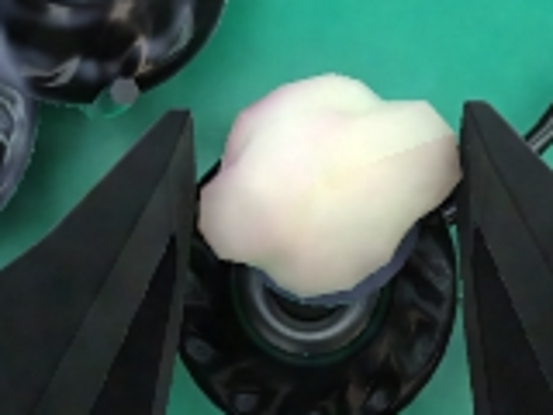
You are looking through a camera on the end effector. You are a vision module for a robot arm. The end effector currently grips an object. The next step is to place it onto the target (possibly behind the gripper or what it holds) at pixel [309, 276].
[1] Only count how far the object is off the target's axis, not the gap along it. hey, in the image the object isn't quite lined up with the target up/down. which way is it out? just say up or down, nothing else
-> up
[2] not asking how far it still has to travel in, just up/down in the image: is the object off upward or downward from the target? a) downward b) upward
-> b
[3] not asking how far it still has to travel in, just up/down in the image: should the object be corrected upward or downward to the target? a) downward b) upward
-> a
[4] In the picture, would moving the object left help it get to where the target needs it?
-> Yes
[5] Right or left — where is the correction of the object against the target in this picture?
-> Left
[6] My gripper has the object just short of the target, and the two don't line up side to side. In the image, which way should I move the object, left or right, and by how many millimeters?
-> Left, 2.0 mm
